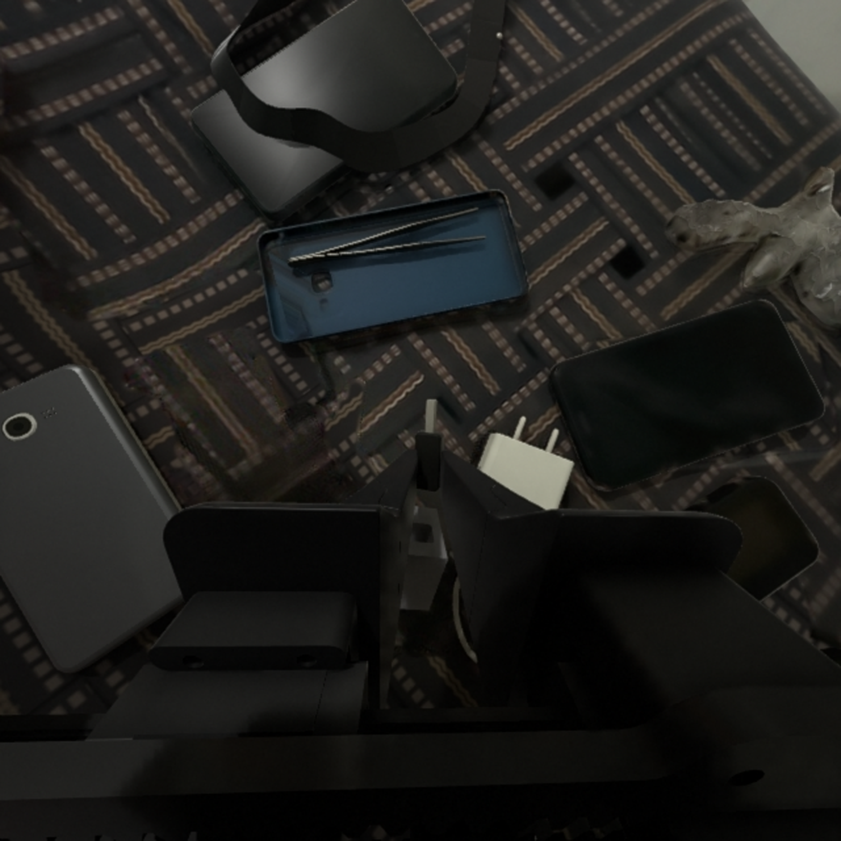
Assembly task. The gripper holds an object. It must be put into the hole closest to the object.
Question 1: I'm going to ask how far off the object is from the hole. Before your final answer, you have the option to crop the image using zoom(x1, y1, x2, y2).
zoom(320, 390, 510, 580)
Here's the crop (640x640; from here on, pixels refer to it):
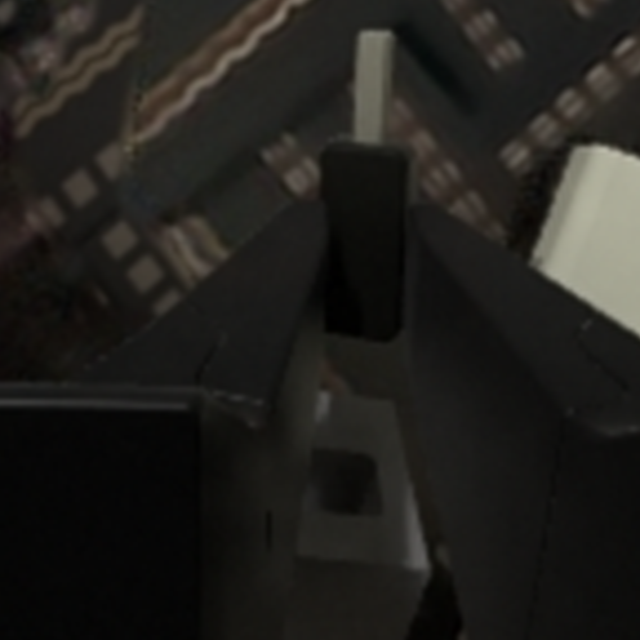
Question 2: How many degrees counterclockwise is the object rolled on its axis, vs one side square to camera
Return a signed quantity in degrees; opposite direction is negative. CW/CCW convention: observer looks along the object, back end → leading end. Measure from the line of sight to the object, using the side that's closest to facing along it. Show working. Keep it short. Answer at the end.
Across its leading end, its midline runs from (319, 323) to (402, 337)
Square to the camera, that would run from (316, 327) to (404, 333)
So it's rolled about 16° clockwise
Final answer: -16
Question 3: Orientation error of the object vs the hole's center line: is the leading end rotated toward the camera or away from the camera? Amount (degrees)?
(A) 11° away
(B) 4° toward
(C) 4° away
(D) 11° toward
D
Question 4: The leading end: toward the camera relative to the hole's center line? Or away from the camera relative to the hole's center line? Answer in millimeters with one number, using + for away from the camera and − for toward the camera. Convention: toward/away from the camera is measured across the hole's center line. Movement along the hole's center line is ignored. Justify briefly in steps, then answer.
Leading end at (360, 330), hole at (324, 478)
Gap along the axis ≈ 16.8 mm
Pushed straight in, it lands at (329, 434)
Its miss has a component of 43.2 px away from the camera
Scale that way ≈ 5.62 px/mm
Offset = 43.2 / 5.62 = 7.7 mm
Final answer: 7.7
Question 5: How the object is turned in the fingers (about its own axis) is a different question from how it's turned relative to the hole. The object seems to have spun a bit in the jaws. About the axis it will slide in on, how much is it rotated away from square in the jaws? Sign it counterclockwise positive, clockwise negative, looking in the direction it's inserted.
-21°
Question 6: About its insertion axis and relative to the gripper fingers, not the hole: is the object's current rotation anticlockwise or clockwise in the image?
clockwise
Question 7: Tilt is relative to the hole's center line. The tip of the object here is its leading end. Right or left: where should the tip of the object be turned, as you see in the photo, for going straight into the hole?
left
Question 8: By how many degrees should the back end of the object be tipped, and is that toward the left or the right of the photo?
13°, toward the right.
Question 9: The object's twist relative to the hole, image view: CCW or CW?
CW
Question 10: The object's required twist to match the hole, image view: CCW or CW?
CCW
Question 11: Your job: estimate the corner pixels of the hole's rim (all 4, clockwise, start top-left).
(266, 441), (374, 454), (385, 518), (267, 506)
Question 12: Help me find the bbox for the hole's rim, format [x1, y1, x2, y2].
[266, 441, 385, 518]
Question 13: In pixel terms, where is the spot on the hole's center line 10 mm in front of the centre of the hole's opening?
(343, 415)
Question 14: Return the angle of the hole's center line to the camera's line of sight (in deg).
47°
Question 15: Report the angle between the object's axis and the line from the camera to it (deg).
67°
